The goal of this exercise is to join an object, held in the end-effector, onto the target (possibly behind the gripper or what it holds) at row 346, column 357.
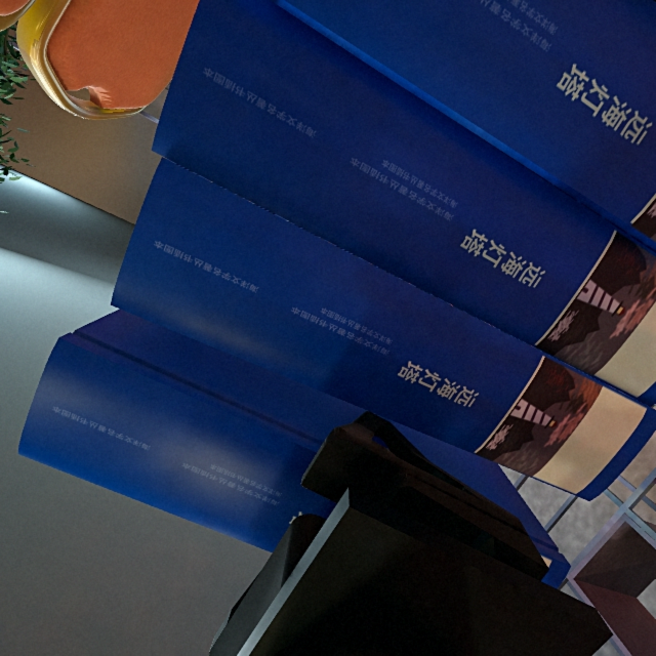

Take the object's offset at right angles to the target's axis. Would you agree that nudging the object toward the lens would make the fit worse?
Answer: Yes
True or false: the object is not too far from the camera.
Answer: True
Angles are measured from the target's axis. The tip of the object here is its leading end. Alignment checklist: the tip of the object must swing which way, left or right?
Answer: left
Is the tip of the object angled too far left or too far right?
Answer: Too far right
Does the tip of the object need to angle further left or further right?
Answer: Further left
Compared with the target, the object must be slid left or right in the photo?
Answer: Right
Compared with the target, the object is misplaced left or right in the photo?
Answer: Left
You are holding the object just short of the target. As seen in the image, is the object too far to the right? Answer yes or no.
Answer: No
